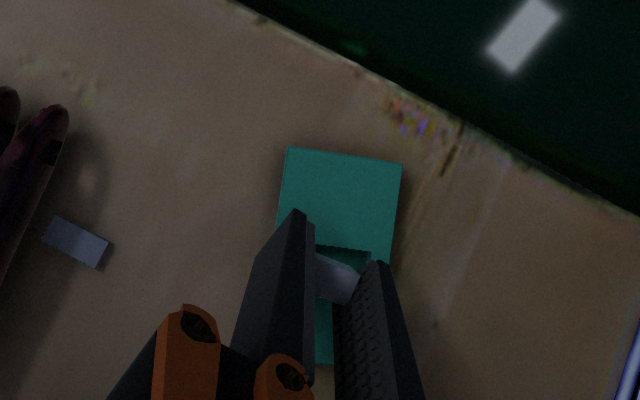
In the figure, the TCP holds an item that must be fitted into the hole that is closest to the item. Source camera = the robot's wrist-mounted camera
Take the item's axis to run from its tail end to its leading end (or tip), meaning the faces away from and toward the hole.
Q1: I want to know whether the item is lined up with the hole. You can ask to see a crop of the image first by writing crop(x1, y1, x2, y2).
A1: crop(190, 130, 420, 360)
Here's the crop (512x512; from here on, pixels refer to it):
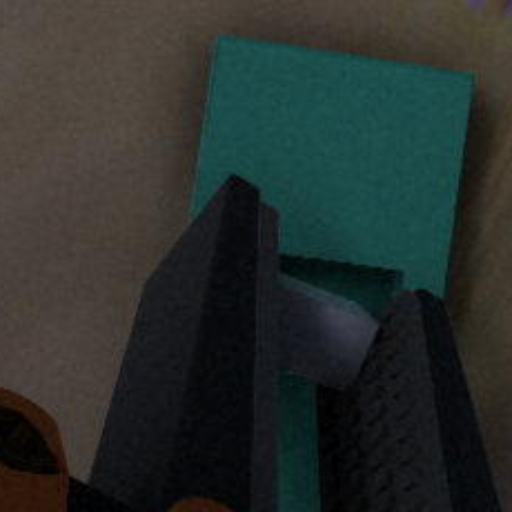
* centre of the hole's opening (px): [331, 297]
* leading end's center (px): [275, 310]
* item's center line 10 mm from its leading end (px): [293, 329]
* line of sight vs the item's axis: 19.7 degrees
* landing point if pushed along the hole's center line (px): [262, 298]
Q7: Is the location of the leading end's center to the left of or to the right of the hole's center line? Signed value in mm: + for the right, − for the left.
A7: -10.3
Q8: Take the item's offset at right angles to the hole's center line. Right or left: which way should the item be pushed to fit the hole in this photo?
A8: It should be pushed to the right.
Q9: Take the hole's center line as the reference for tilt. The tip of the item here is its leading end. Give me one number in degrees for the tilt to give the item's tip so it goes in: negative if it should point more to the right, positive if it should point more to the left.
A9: -7.8°
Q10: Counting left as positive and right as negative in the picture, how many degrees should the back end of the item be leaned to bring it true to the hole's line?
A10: 7.8°
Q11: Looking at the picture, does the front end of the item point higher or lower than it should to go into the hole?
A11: higher
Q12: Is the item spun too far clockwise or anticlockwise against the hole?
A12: clockwise
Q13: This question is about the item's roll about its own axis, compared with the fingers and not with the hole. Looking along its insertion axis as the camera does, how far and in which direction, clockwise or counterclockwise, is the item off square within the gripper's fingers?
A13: It's 8.6° counterclockwise off square in the fingers.
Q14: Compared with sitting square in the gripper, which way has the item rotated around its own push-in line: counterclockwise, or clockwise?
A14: It has rotated counterclockwise, by 8.6 degrees.
